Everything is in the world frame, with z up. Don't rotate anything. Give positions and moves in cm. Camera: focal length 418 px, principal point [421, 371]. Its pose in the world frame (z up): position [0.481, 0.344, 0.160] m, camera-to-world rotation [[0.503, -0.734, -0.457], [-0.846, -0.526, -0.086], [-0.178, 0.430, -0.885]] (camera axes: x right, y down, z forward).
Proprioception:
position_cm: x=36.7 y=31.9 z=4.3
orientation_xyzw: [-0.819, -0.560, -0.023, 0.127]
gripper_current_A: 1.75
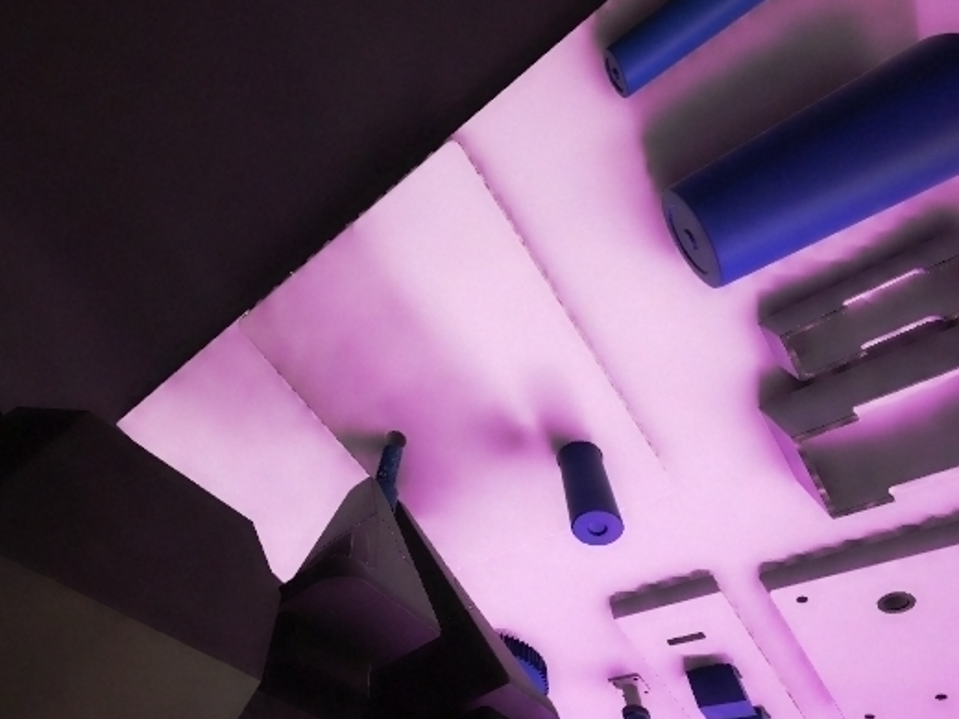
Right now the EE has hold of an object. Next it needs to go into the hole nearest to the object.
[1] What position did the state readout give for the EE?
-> x=36.7 y=31.9 z=4.3
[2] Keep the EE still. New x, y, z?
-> x=36.7 y=31.9 z=4.3
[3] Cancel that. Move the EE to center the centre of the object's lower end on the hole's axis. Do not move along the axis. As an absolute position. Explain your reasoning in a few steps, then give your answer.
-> Now at x=36.7 y=31.9 z=4.3
Move by x=0.3 y=0.1 z=0.0
x: 36.7 + 0.3 = 37.0
y: 31.9 + 0.1 = 32.0
z: 4.3 + 0.0 = 4.3
Final answer: x=37.0 y=32.0 z=4.3
